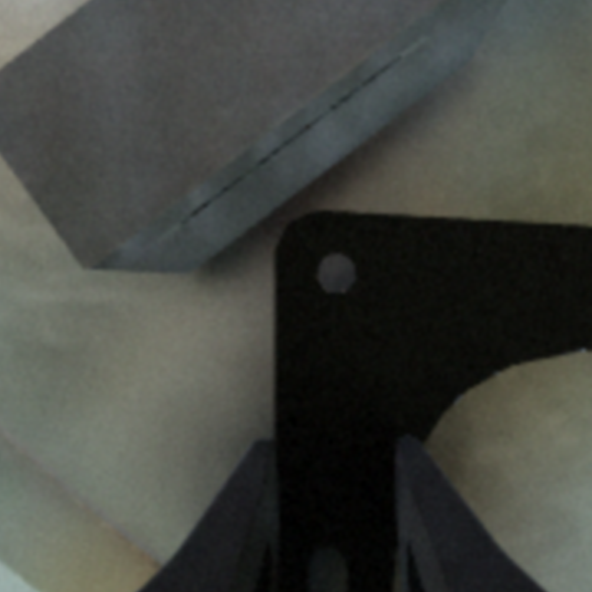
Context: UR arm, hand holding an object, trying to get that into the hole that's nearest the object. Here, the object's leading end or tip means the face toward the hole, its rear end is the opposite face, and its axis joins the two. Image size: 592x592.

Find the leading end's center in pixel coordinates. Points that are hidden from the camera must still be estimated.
(288, 223)
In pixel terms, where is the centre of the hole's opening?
(290, 140)
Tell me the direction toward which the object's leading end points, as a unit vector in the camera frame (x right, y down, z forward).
[-0.68, -0.73, 0.05]
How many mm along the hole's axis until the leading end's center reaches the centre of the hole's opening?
11 mm
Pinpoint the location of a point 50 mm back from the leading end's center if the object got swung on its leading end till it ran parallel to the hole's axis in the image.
(476, 472)
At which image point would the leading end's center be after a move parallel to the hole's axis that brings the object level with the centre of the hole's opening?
(249, 170)
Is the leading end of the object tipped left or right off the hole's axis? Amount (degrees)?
Left, 6°
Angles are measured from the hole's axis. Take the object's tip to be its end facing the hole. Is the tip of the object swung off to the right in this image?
No.
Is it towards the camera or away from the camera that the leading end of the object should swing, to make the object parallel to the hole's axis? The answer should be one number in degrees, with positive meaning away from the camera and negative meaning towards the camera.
+2
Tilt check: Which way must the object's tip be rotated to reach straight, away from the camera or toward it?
The tip must be rotated 2° away from the camera.
